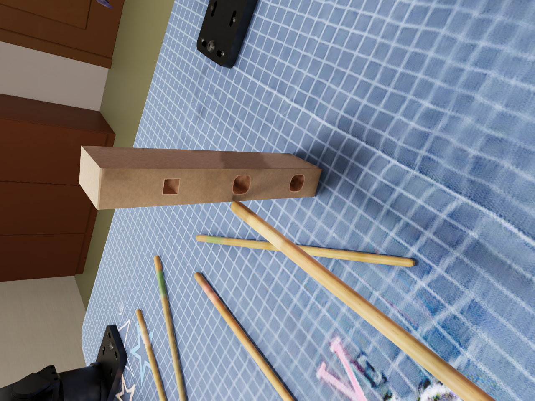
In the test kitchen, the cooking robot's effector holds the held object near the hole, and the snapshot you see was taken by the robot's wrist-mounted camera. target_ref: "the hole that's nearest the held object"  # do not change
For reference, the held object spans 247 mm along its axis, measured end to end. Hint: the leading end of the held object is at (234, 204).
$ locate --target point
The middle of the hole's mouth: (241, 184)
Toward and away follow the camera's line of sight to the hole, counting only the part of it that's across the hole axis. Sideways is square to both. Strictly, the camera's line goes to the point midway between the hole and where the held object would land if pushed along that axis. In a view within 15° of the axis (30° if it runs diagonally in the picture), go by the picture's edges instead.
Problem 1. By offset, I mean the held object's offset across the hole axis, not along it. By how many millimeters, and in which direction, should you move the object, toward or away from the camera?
2.6 mm away from the camera
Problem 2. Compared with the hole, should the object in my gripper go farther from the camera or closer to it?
It should go farther from the camera.
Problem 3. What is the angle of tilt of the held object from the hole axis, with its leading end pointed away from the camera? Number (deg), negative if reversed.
0.8
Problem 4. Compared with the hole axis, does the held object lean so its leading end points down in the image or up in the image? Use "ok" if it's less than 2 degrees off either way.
ok
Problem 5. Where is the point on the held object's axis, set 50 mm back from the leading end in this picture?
(282, 243)
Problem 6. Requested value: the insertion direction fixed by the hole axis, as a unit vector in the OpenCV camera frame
[-0.59, -0.39, 0.71]
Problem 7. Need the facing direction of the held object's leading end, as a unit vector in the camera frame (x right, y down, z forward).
[-0.57, -0.40, 0.72]
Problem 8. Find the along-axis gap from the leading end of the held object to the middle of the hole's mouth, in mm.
8.3 mm
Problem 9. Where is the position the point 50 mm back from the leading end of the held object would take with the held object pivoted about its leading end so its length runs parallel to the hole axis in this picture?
(284, 242)
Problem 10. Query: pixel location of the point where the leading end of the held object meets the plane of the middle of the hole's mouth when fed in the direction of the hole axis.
(227, 199)
